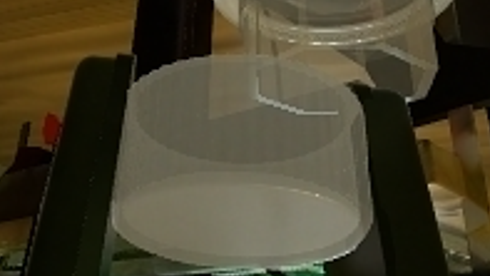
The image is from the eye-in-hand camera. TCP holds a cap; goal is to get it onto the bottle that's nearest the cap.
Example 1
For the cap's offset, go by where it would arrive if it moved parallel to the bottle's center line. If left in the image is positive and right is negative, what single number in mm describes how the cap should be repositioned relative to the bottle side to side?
-11.9 mm

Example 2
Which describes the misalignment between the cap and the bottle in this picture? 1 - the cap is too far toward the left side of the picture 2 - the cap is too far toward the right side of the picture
1

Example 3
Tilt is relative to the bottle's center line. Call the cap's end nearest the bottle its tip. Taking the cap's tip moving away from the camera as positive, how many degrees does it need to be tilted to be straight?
-8.2°

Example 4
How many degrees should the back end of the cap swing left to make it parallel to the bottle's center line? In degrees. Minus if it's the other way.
1.0

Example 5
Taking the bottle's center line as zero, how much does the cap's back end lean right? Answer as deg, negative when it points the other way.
1.0
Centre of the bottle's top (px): [338, 83]
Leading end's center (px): [240, 118]
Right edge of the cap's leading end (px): [363, 117]
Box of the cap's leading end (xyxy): [120, 52, 363, 169]
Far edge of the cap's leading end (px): [247, 169]
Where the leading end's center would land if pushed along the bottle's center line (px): [240, 82]
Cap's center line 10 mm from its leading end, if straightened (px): [238, 204]
